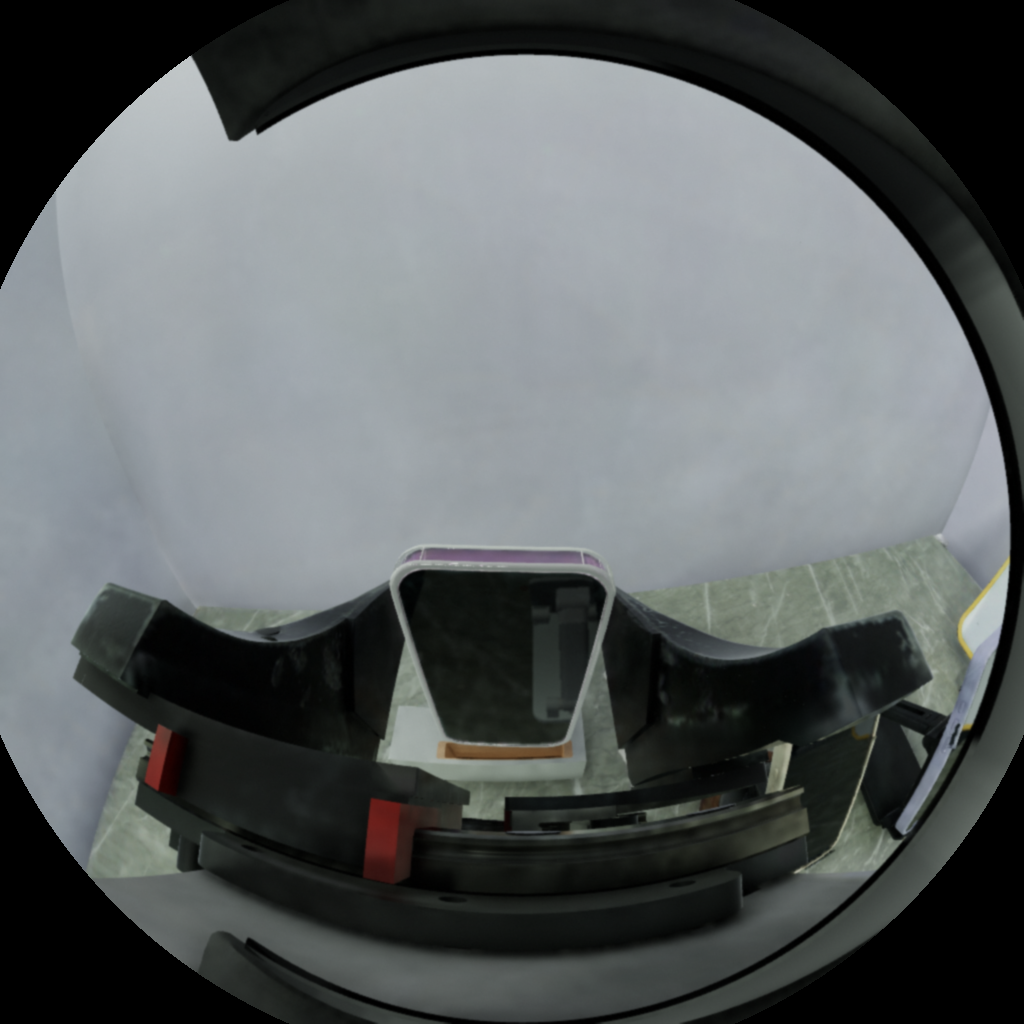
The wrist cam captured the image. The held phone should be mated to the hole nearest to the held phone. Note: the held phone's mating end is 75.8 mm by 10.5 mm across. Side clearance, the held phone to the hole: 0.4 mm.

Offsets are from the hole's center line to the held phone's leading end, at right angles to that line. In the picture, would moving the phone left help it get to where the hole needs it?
Yes
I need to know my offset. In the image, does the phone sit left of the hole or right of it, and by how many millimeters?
Right of it, 3.3 mm
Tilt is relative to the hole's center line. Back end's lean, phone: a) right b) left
a
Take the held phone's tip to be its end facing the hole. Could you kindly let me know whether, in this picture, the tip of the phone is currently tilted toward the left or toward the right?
The tip is tilted toward the left.
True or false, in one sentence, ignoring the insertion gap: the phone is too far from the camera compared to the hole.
True, it is too far from the camera.
